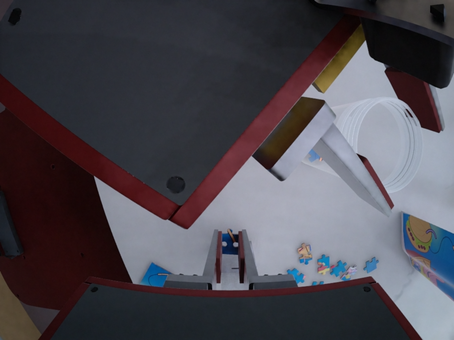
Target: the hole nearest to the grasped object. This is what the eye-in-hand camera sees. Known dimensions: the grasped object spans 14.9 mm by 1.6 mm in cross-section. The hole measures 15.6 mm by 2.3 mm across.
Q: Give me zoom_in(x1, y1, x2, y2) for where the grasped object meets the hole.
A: zoom_in(190, 190, 290, 290)
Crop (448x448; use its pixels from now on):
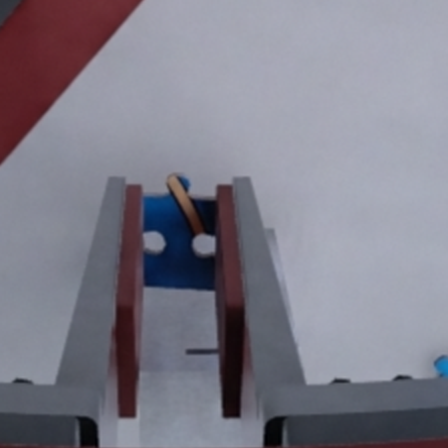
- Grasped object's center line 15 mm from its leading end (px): [178, 220]
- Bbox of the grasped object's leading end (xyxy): [139, 282, 218, 291]

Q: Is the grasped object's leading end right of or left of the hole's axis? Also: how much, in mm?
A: 9.1 mm left

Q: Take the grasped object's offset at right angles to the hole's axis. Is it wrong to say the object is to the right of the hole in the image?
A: Yes

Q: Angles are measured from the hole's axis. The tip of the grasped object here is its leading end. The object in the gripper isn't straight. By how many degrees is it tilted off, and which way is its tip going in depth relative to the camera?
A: 2.6°, tip away from the camera

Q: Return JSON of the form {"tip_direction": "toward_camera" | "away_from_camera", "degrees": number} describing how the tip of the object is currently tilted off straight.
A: {"tip_direction": "away_from_camera", "degrees": 2.6}
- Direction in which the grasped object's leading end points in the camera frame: [0.01, 0.98, 0.20]
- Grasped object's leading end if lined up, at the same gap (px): [227, 307]
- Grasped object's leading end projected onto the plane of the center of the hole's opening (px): [179, 329]
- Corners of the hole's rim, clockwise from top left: [185, 348], [267, 346], [268, 352], [185, 355]
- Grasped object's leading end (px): [178, 287]

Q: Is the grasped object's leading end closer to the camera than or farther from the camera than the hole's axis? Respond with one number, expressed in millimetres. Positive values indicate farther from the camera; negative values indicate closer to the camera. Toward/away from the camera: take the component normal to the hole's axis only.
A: 8.0

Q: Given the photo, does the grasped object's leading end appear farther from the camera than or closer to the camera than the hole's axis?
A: Farther

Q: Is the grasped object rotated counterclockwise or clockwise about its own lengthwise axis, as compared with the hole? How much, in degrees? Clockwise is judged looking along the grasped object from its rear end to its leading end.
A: 7.5 degrees clockwise

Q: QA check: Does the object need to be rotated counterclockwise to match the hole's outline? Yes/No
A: Yes

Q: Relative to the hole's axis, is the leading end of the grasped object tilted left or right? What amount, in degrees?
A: 0.7 degrees left

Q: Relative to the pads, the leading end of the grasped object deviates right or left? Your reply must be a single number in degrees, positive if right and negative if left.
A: 0.2
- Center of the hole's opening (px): [227, 351]
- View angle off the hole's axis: 57.0 degrees
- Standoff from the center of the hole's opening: 9.8 mm
